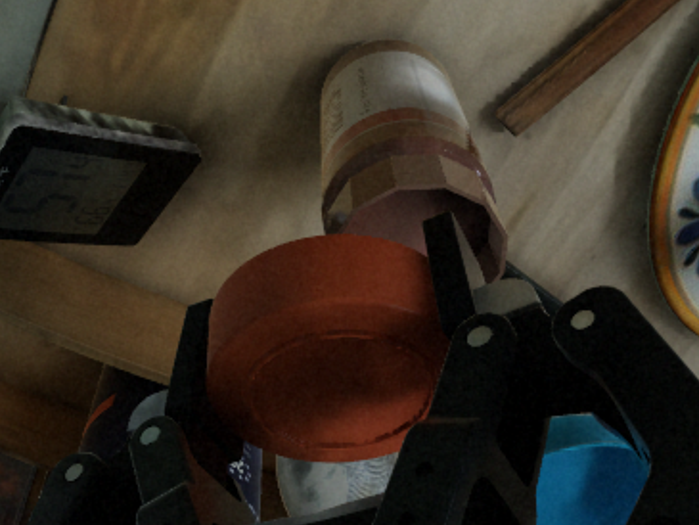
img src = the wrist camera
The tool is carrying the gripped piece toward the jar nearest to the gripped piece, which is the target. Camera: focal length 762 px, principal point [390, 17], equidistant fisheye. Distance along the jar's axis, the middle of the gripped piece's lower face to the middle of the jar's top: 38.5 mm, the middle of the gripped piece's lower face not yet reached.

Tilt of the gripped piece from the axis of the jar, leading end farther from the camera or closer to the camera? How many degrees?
5 deg closer

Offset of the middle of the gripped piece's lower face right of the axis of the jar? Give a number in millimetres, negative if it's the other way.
-23

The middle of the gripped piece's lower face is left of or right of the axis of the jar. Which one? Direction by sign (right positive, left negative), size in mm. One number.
-23

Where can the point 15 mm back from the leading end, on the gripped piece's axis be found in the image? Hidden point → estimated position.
[340, 377]

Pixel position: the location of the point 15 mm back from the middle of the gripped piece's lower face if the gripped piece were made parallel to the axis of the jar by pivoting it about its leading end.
[338, 373]

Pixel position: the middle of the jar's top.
[419, 260]

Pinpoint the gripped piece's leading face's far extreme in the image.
[351, 404]

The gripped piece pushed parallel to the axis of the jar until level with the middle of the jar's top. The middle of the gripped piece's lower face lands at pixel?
[331, 235]

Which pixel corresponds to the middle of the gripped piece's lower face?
[336, 328]

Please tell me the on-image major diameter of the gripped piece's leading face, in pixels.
252

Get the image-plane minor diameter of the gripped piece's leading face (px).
170

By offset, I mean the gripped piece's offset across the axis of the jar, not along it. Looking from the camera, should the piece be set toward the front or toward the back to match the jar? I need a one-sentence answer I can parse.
It should be set toward the back.
